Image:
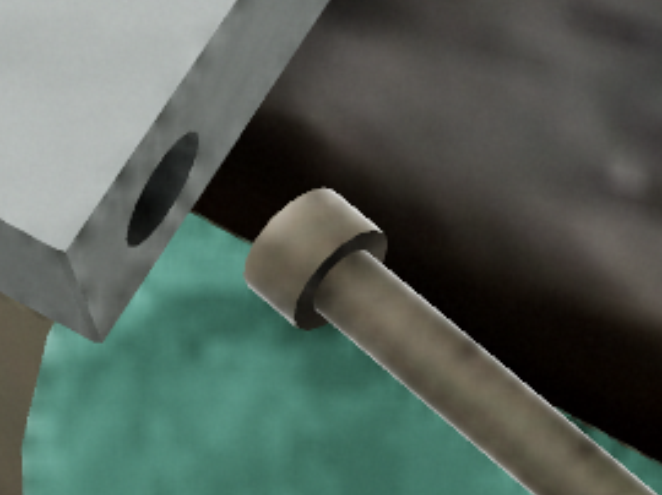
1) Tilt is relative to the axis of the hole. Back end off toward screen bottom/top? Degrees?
Toward screen bottom, 11°

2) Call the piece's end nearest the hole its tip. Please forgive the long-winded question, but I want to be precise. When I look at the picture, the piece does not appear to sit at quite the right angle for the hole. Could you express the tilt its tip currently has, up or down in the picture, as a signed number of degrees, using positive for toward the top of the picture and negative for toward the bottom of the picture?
+11°

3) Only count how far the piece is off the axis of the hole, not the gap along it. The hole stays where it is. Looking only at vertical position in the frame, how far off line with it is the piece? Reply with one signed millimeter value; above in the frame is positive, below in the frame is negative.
+1 mm

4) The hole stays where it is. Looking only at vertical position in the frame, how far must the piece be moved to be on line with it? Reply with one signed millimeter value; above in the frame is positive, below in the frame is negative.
-1 mm

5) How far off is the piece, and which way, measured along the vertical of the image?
1 mm toward the top

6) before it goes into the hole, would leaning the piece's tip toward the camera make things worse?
no

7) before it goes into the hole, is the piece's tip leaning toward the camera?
no

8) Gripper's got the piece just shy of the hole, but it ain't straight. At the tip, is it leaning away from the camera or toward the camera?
Away

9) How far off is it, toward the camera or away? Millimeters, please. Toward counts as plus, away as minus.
+9 mm
